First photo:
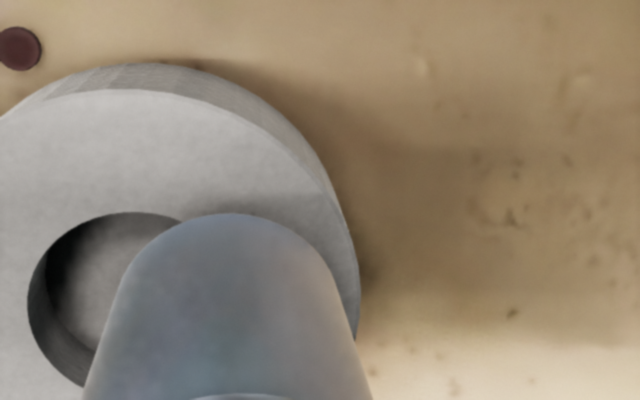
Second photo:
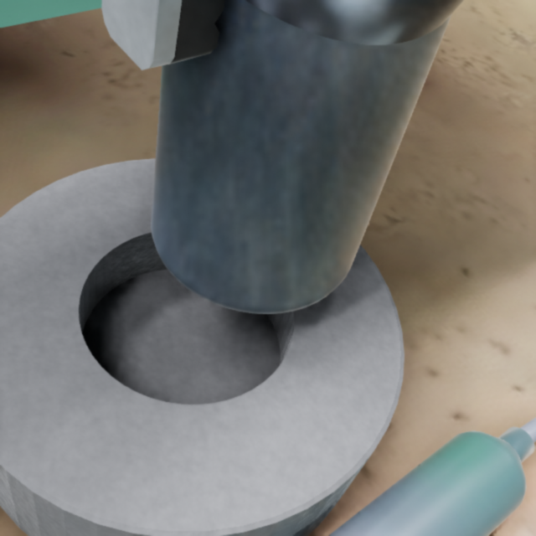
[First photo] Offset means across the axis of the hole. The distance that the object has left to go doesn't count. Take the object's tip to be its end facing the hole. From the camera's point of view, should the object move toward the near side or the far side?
Toward the far side.

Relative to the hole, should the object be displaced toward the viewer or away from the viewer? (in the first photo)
Away from the viewer

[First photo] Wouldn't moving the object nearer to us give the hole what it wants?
No

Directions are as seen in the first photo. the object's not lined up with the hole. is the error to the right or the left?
to the right

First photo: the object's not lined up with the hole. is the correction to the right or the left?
to the left

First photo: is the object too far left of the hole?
no

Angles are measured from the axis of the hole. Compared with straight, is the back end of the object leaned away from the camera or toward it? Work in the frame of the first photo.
Toward the camera

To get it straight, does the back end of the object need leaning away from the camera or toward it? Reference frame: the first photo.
Away from the camera
